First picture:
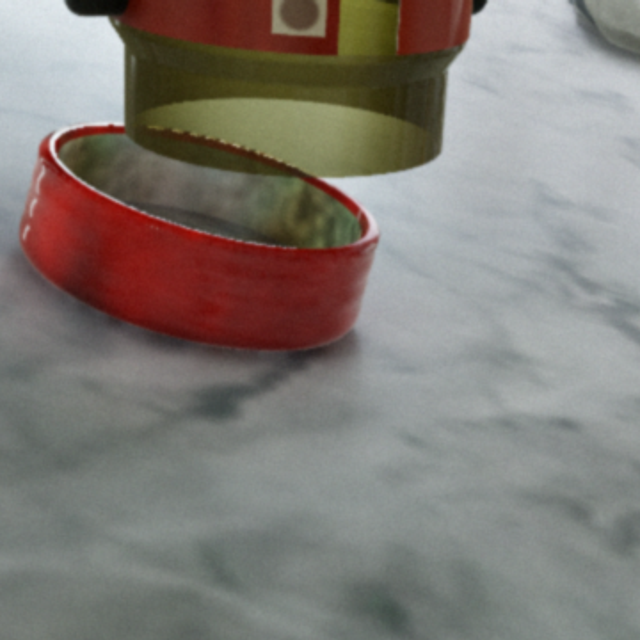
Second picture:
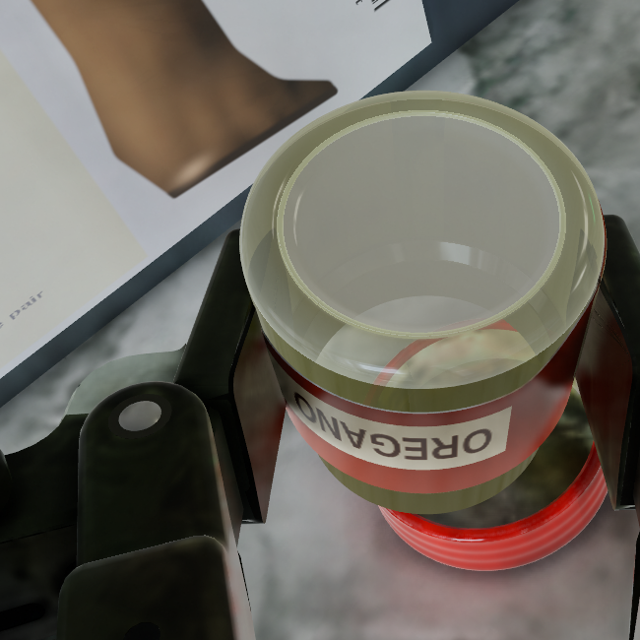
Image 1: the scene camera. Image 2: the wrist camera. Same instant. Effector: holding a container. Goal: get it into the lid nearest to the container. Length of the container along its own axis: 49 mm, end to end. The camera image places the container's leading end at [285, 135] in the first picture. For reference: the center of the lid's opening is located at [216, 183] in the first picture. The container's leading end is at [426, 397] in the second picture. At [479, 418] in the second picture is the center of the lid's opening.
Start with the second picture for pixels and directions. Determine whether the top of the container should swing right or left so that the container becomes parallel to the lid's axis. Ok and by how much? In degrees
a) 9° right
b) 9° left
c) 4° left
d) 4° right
b

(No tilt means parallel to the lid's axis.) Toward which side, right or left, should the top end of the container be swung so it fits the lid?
left

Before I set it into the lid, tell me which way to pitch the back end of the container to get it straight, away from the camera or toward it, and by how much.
Away from the camera by 8°

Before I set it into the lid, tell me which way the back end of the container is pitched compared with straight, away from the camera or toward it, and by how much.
Toward the camera by 8°

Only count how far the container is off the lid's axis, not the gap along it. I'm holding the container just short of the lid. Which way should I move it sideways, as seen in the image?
Right.

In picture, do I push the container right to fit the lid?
Yes

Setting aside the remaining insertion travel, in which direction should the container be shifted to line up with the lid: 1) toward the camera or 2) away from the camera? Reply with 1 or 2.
1

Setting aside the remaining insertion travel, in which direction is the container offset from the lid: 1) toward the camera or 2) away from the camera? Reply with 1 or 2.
2
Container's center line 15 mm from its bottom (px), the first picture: [290, 17]
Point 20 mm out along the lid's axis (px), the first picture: [255, 31]
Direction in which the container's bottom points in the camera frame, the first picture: [-0.10, 0.92, 0.38]
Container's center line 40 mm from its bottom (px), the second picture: [421, 254]
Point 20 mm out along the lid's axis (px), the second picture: [457, 351]
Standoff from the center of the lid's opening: 7.8 mm
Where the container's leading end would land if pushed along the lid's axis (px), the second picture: [436, 421]
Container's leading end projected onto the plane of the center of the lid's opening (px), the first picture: [270, 192]
